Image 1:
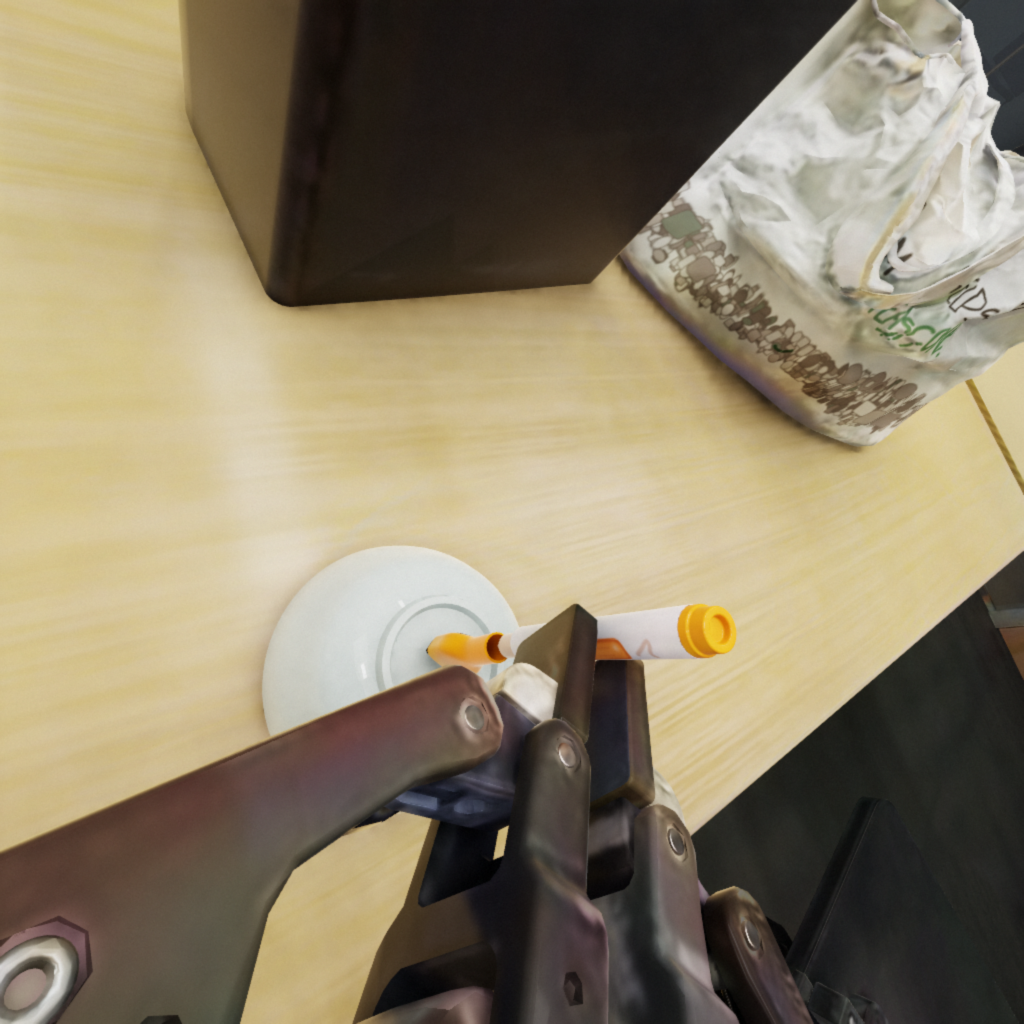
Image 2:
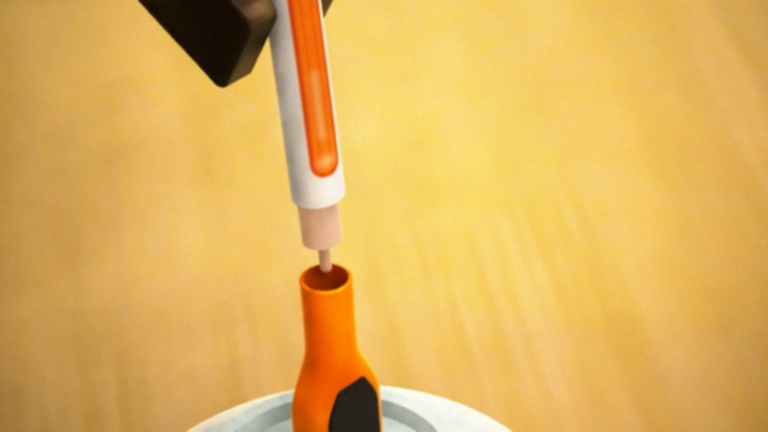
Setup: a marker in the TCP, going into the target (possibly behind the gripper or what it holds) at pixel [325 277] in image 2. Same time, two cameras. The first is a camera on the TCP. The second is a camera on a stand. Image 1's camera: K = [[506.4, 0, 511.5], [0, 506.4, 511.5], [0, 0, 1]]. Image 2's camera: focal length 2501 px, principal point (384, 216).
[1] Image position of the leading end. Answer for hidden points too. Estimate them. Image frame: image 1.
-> (499, 646)
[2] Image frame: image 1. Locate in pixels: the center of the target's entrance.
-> (498, 647)
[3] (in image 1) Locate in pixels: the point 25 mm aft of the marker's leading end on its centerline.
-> (536, 644)
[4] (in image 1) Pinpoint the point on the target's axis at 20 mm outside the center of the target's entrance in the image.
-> (528, 641)
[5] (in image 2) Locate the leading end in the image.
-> (326, 271)
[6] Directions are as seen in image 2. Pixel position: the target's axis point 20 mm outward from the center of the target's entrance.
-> (319, 191)
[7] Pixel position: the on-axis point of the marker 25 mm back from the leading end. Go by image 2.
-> (311, 159)
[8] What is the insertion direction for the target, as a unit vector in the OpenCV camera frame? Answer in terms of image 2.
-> [0.05, 0.83, 0.56]
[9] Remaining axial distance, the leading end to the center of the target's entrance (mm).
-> 1.4 mm
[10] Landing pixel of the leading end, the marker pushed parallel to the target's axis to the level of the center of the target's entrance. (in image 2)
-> (327, 277)
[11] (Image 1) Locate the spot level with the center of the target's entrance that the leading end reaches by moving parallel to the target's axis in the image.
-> (497, 646)
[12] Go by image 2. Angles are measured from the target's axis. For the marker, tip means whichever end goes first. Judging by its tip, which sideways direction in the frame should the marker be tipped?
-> Left
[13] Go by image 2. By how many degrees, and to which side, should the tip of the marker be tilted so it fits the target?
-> 3.1° to the left
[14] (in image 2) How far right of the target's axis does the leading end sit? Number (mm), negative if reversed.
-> 0.3
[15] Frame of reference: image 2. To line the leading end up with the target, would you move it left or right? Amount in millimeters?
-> 0.3 mm left
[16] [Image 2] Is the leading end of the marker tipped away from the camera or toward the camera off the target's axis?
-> toward
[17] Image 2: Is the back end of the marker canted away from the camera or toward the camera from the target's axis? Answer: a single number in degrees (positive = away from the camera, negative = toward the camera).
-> 2.8
